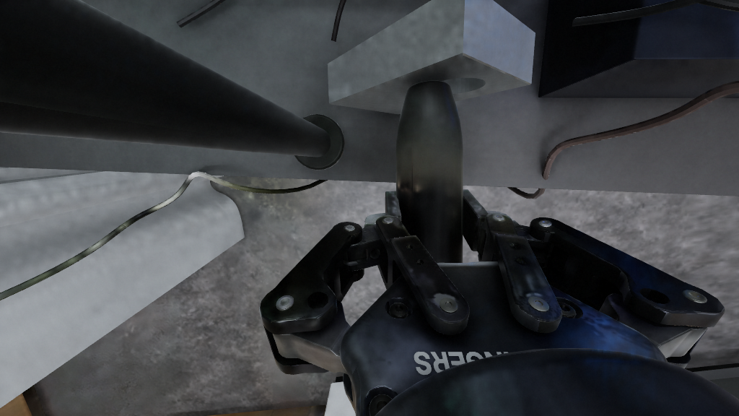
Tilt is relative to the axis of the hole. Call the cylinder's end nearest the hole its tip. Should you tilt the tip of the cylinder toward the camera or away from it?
toward

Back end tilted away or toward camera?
toward

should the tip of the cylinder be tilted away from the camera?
no

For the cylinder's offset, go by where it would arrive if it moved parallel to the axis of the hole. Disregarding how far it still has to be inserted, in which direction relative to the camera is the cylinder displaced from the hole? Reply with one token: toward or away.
toward

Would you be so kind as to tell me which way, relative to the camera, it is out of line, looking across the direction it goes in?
Toward the camera

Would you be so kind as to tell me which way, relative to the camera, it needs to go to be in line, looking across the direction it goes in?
Away from the camera

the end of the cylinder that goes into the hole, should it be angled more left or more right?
right

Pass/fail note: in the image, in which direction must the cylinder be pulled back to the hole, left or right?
Right
